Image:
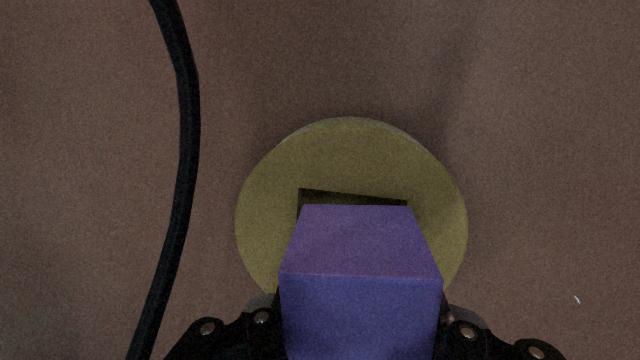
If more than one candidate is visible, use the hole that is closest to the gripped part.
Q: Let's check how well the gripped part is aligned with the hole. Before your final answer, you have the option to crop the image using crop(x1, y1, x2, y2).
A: crop(200, 90, 470, 360)
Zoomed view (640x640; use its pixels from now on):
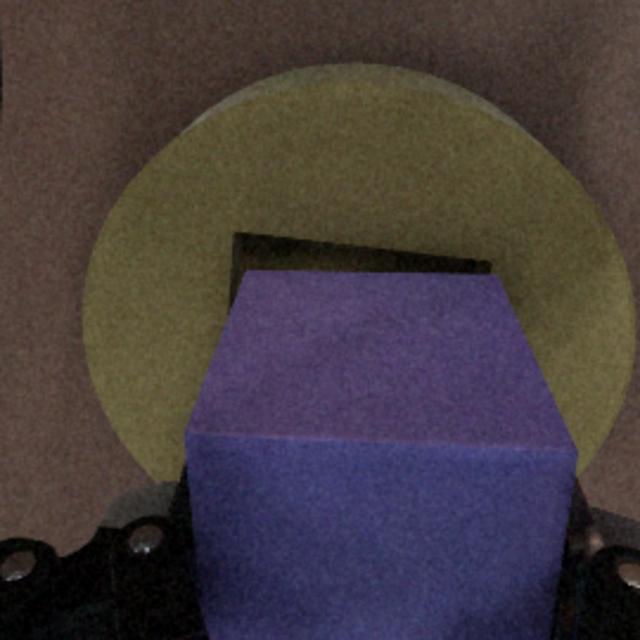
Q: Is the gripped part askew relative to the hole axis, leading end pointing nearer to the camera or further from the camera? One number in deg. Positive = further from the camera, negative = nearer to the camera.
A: -0.3
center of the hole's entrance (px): (346, 358)
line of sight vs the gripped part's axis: 34.6 degrees
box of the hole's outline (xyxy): [220, 231, 492, 473]
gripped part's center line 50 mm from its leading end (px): (370, 538)
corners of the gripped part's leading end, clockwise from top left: (245, 268), (498, 273), (479, 480), (256, 468)
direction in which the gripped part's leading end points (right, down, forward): [0.11, -0.35, 0.93]
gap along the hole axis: 8.9 mm
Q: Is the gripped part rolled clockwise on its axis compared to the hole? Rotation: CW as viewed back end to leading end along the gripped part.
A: no
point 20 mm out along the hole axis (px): (344, 404)
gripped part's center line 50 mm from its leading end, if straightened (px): (371, 537)
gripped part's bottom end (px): (367, 378)
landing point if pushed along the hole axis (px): (366, 359)
